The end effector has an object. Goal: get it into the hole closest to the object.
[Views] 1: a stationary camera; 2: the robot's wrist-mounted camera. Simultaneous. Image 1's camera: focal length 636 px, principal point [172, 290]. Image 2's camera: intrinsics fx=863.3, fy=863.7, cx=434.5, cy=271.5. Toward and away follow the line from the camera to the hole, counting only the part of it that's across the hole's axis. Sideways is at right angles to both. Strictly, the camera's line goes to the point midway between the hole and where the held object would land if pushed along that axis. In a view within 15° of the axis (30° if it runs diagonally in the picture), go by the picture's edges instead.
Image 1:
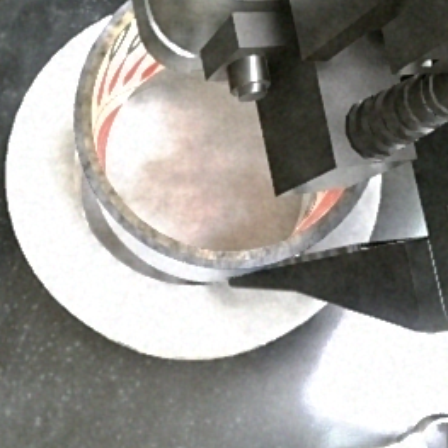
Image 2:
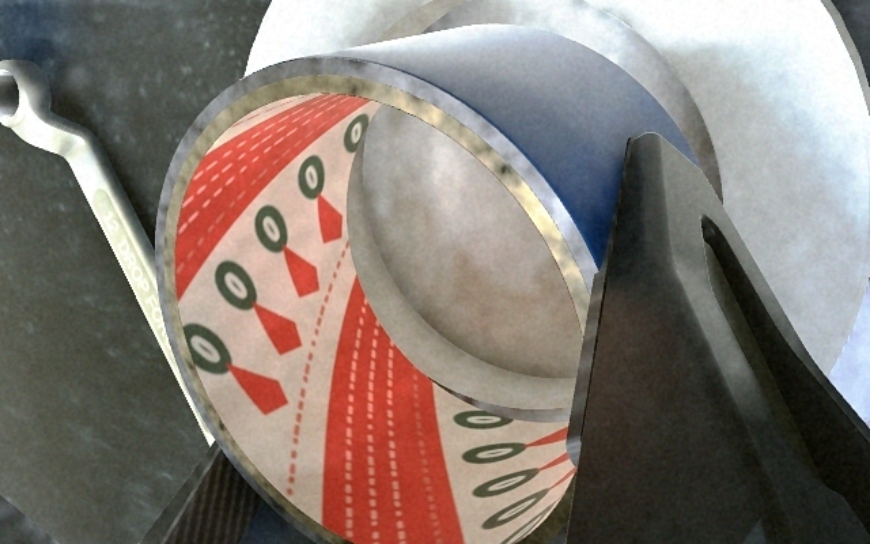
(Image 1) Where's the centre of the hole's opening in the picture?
[193, 167]

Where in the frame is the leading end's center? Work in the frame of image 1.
[212, 162]

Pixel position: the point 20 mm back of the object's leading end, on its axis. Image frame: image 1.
[218, 145]

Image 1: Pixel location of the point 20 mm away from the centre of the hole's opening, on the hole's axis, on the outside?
[194, 146]

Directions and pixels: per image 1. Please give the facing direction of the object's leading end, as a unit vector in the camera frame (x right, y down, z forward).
[-0.03, 0.06, 1.00]

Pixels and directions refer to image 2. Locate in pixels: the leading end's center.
[501, 248]

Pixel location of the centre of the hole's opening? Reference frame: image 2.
[500, 210]

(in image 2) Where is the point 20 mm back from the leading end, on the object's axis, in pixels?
[449, 282]

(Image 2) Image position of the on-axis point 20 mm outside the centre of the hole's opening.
[457, 233]

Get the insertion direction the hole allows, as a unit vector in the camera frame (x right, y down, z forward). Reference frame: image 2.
[0.45, -0.27, 0.85]

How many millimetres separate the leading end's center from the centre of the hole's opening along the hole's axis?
5.4 mm

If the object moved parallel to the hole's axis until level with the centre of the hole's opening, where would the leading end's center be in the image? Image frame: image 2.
[511, 242]

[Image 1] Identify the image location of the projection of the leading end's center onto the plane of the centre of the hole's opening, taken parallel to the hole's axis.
[212, 167]

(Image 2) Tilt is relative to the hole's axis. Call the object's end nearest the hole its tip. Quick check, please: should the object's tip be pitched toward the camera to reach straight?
No

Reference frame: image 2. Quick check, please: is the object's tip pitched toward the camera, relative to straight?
Yes
